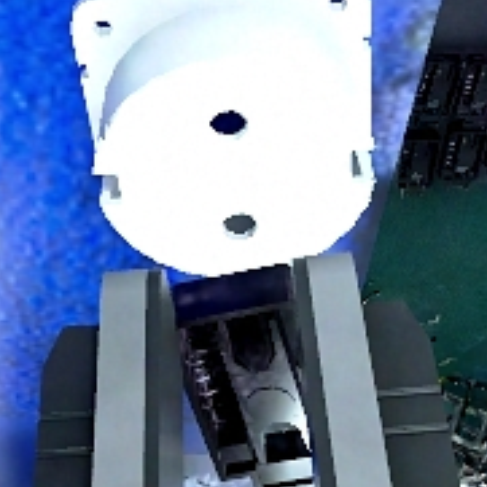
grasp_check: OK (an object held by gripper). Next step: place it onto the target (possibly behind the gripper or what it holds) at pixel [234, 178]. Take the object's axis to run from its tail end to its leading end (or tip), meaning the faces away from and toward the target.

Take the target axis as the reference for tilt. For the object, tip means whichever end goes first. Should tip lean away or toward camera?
toward
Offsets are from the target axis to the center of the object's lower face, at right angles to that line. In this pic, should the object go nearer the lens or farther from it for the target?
Nearer
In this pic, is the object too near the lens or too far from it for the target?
Too far
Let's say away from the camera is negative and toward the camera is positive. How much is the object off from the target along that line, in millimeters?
-11.6 mm
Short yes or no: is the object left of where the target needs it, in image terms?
No
